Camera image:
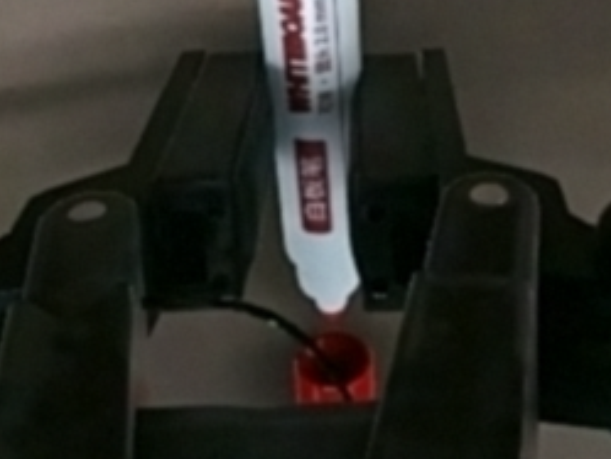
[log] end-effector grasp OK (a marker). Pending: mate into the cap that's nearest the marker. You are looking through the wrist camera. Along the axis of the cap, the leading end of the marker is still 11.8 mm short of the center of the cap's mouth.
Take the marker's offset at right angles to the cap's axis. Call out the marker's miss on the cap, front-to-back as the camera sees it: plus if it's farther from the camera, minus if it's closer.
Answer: -2 mm
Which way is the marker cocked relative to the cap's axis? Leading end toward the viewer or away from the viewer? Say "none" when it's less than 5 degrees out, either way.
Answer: Away
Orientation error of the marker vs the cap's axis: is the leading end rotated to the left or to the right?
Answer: Right
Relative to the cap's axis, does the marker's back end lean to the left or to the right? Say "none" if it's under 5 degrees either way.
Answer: none
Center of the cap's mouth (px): [334, 358]
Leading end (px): [333, 316]
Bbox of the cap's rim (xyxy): [302, 335, 365, 383]
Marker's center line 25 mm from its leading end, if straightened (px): [329, 211]
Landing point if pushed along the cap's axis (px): [334, 364]
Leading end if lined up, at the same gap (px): [332, 311]
